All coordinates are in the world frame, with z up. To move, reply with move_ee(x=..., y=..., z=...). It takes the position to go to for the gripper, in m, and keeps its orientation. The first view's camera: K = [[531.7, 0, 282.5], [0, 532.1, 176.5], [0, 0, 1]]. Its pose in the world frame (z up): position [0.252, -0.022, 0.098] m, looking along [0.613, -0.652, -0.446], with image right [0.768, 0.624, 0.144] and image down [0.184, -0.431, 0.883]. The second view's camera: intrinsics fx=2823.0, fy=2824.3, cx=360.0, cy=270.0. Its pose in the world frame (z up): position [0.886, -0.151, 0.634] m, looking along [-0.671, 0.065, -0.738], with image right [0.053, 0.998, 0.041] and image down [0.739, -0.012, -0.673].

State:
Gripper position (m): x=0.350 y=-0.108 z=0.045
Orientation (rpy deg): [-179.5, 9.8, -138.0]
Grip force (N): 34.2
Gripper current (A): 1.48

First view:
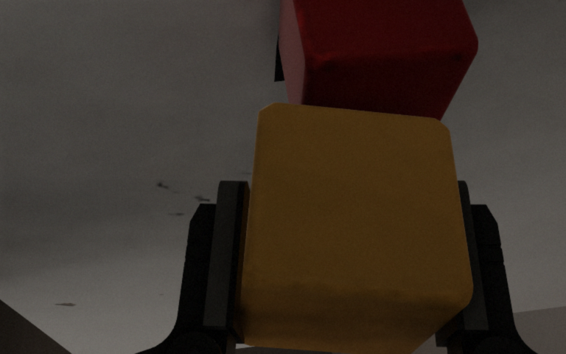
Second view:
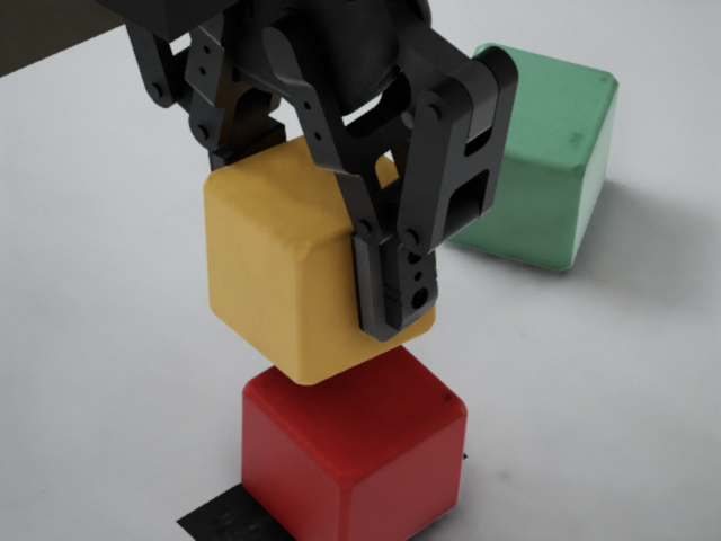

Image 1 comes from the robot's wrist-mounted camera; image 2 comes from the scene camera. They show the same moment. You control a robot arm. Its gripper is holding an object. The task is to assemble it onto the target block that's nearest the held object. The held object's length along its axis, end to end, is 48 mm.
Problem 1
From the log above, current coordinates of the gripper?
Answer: x=0.350 y=-0.108 z=0.045
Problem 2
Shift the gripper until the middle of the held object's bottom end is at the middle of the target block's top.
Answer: move_ee(x=0.363, y=-0.099, z=0.028)
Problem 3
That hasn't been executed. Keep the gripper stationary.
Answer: move_ee(x=0.350, y=-0.108, z=0.045)
